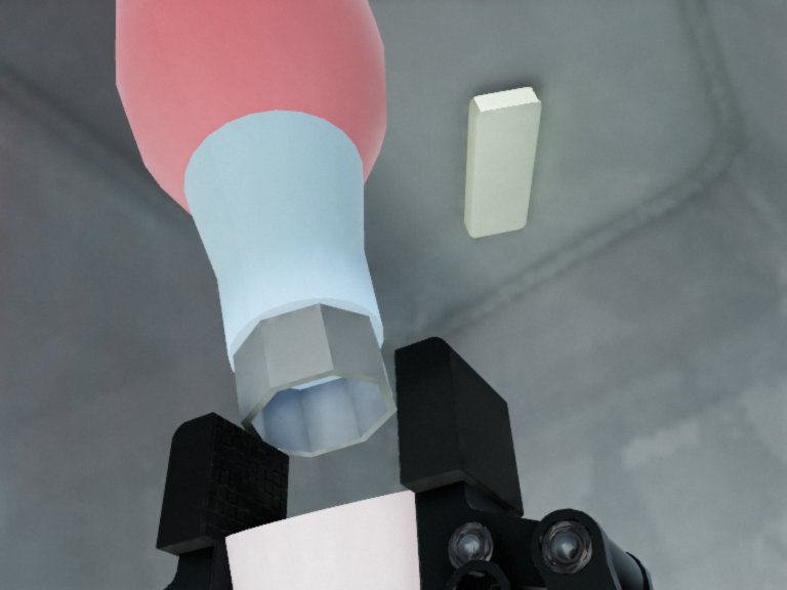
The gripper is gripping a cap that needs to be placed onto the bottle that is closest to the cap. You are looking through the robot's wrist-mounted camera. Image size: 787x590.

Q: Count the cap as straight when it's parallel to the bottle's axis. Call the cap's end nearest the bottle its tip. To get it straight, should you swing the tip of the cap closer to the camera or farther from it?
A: farther

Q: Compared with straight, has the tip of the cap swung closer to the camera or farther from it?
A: closer

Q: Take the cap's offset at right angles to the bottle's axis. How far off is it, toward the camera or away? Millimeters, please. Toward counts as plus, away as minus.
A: +8.1 mm

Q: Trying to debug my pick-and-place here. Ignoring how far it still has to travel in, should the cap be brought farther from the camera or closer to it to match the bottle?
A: Farther

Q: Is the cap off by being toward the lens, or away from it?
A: Toward the lens, 8.1 mm.
